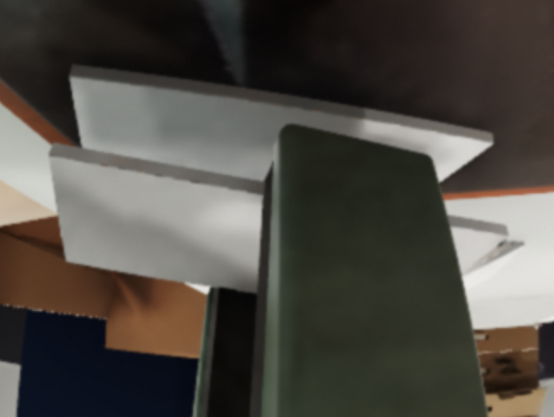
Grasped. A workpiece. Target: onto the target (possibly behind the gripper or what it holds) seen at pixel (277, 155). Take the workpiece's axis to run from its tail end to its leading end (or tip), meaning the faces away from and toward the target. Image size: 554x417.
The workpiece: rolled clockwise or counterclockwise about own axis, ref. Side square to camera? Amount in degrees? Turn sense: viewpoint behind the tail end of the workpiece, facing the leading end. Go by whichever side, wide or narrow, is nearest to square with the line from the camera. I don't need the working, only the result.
Clockwise, 15°
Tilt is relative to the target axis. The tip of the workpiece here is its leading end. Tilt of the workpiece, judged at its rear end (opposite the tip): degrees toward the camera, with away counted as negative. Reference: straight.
13°
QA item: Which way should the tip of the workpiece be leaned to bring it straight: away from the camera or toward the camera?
The tip should be leaned 13° toward the camera.
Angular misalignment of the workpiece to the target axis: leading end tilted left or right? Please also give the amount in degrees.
0°
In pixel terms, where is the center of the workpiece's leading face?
(274, 243)
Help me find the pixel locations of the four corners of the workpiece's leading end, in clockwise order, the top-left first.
(52, 142), (506, 224), (411, 301), (68, 251)
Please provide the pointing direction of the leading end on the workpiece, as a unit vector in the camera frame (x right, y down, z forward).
[0.04, -0.80, 0.60]
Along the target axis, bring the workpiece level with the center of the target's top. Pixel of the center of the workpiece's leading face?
(276, 153)
